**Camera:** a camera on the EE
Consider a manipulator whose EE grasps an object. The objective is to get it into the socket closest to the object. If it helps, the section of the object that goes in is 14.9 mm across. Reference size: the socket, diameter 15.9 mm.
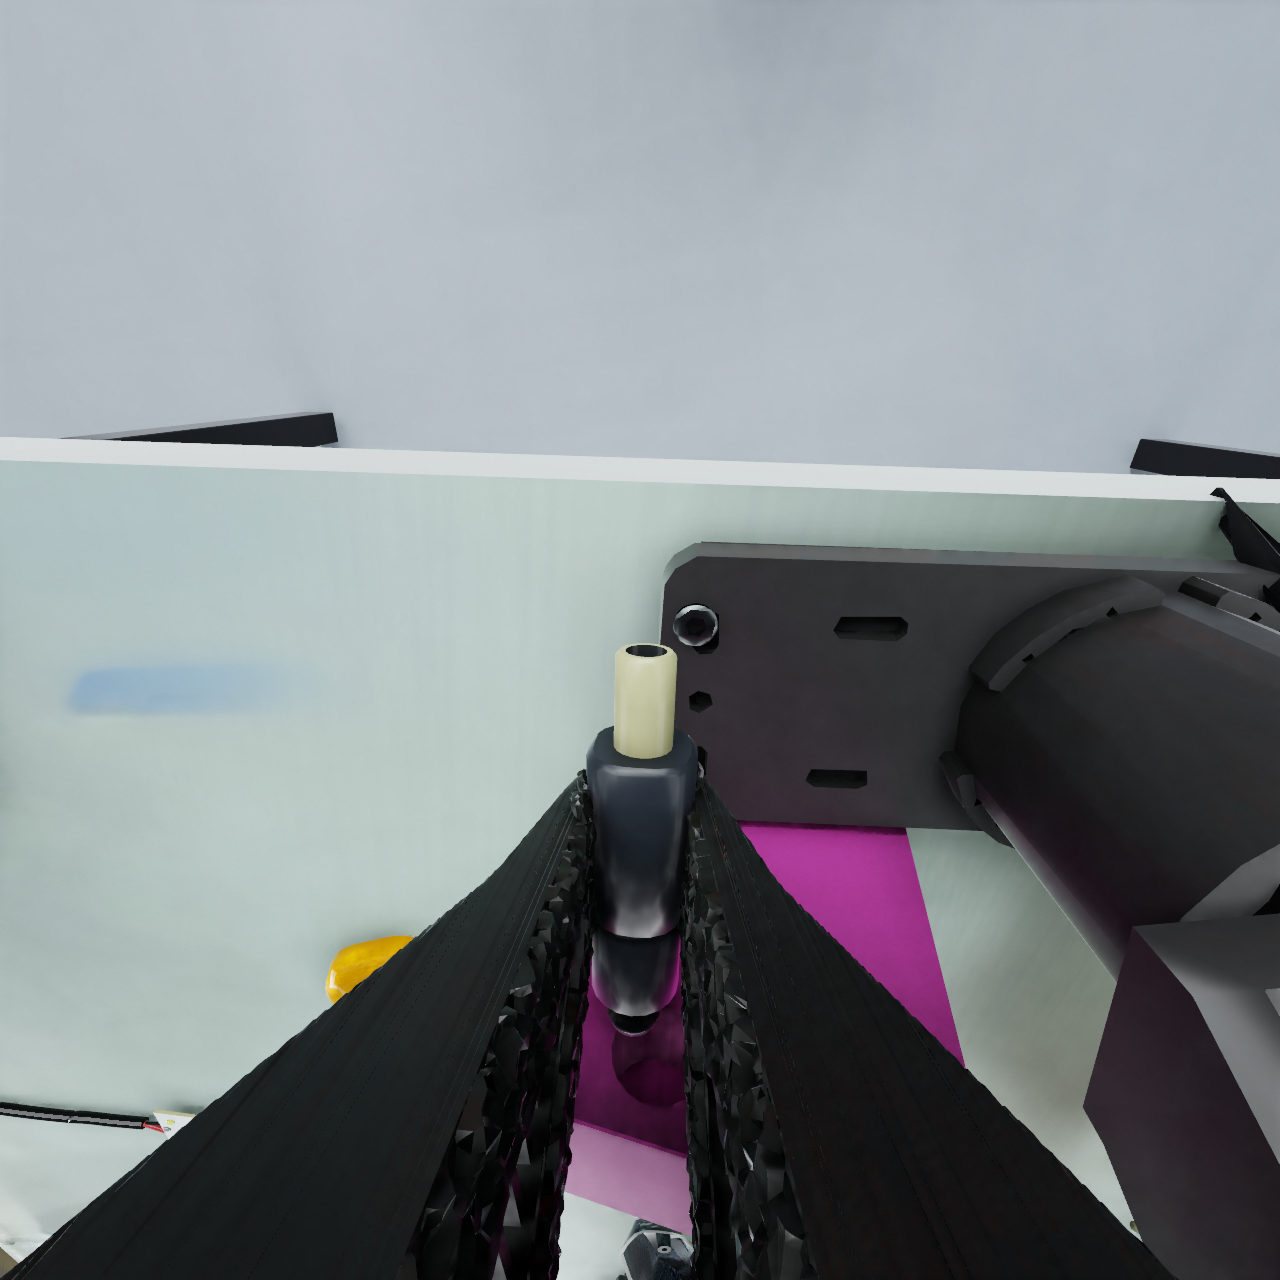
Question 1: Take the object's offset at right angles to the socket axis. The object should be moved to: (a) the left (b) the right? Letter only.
b

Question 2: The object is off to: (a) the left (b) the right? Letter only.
a

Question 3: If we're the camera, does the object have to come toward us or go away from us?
toward us

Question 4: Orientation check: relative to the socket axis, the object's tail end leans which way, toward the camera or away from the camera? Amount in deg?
Away, 9 degrees

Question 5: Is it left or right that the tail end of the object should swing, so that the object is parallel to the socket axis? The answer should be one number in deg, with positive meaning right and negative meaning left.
1
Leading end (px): (633,1015)
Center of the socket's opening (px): (658,1052)
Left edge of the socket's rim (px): (611,1047)
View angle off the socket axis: 29 degrees
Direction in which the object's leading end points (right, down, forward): [-0.03, 0.96, 0.27]
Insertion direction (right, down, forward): [-0.04, 0.90, 0.43]
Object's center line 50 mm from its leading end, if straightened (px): (646,792)
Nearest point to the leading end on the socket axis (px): (658,1043)
